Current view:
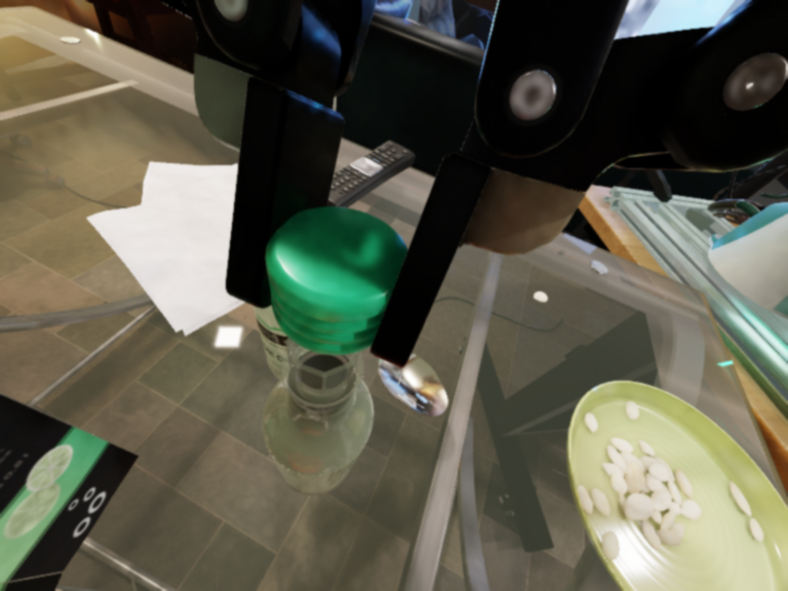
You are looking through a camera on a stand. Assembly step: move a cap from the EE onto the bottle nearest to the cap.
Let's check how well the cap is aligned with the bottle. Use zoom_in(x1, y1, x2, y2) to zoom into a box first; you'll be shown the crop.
zoom_in(200, 140, 460, 400)
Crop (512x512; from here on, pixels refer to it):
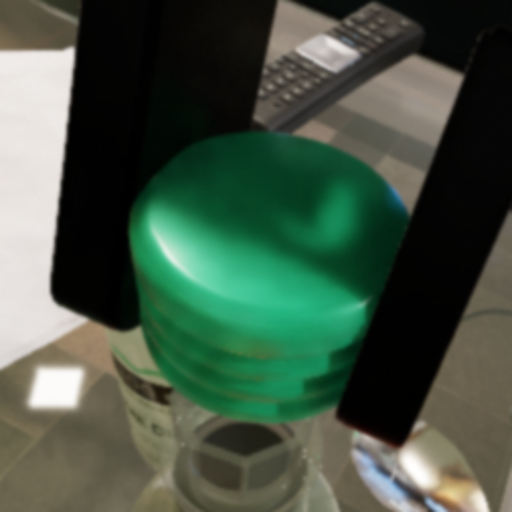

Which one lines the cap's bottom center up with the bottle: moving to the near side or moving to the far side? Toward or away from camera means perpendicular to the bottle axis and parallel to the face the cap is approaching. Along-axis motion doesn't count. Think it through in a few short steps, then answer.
Bottom at [269, 322], bottle at [247, 397]
Gap along the axis ≈ 21.0 mm
Pushed straight on, it lands at [259, 409]
Its miss has a component of 12.2 px to the near side
Scale that way ≈ 6.42 px/mm
Offset = 12.2 / 6.42 = 1.9 mm
So: Far side

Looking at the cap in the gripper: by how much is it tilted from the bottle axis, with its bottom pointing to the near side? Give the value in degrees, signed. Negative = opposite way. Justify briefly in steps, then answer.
If it were straight, the cap would be seen about 36° from end-on
It's seen about 37° from end-on
Its upper end leans 37 - 36 = 1° to the far side, so its bottom points to the near side
So: 1

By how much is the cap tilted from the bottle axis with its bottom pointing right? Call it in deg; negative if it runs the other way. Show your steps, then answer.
Bottom at [269, 322]
10 mm back along its center line: [276, 262]
If it were straight, that would be at [275, 263]
The difference has a component of 0.5 px right
At about 10.35 px/mm, that's 0.5 / 10.35 = 0.0 mm
Its upper end leans asin(0.0 / 10) = 0° that way
So: 0
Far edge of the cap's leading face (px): [275, 239]
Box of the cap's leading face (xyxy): [144, 239, 383, 428]
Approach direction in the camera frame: [-0.21, 0.60, 0.77]
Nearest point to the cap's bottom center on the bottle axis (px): [253, 307]
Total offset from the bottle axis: 2.7 mm
